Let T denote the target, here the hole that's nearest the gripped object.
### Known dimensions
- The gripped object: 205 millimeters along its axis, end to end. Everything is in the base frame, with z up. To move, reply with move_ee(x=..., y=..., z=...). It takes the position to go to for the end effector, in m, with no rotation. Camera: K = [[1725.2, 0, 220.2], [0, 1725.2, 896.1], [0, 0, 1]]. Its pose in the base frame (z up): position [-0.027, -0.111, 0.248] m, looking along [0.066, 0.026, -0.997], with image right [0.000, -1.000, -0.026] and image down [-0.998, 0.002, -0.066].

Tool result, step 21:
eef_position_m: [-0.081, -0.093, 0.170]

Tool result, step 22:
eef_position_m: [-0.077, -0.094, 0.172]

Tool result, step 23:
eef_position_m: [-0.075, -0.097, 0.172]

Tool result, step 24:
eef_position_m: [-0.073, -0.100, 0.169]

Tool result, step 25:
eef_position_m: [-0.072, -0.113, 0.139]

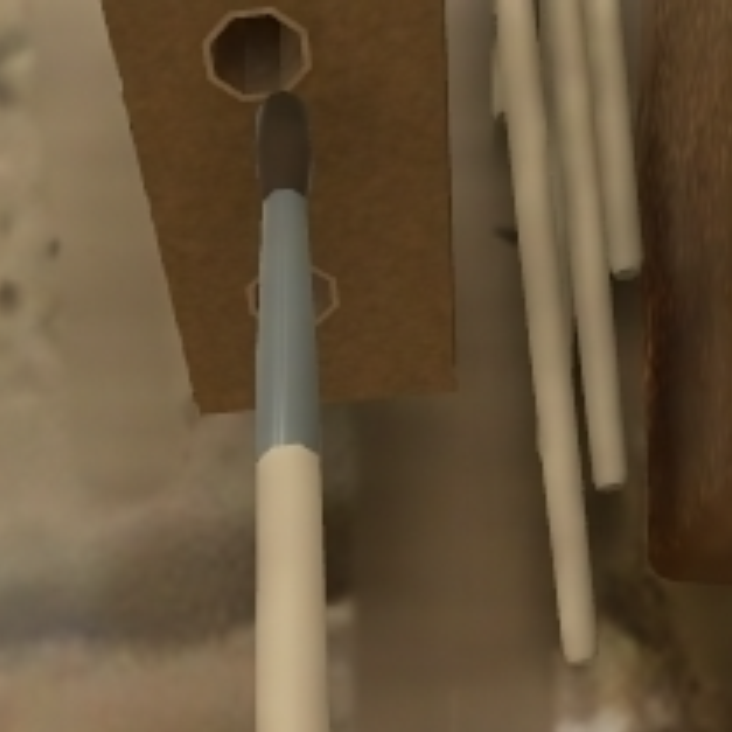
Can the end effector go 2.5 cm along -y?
move_ee(x=-0.072, y=-0.138, z=0.139)
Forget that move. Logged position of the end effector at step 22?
[-0.077, -0.094, 0.172]
